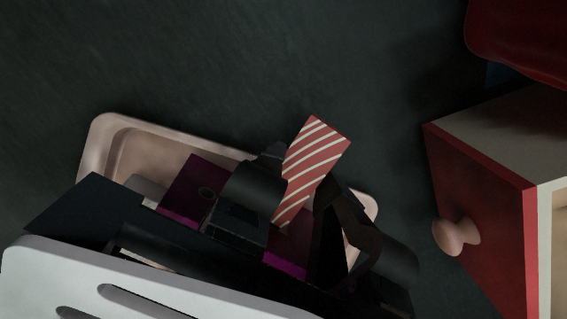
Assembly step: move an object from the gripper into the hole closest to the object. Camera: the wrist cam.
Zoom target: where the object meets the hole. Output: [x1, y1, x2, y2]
[190, 120, 380, 310]
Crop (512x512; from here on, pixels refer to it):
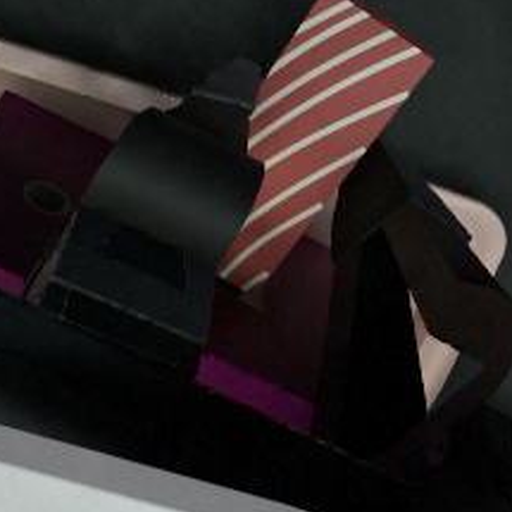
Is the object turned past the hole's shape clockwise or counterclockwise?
clockwise
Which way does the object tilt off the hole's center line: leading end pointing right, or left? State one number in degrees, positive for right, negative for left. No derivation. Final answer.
-1.2
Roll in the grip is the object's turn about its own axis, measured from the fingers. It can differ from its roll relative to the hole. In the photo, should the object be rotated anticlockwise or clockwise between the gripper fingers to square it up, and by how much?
It should be rotated 10.1° anticlockwise between the fingers.
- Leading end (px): (209, 258)
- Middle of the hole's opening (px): (204, 269)
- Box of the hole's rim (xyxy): [151, 234, 253, 305]
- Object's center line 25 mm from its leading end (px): (263, 183)
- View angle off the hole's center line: 57.7°
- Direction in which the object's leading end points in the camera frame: [-0.52, 0.77, 0.36]
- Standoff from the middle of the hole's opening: 3.0 mm
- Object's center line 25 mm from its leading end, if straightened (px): (261, 182)
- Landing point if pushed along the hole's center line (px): (203, 267)
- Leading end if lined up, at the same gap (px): (210, 261)
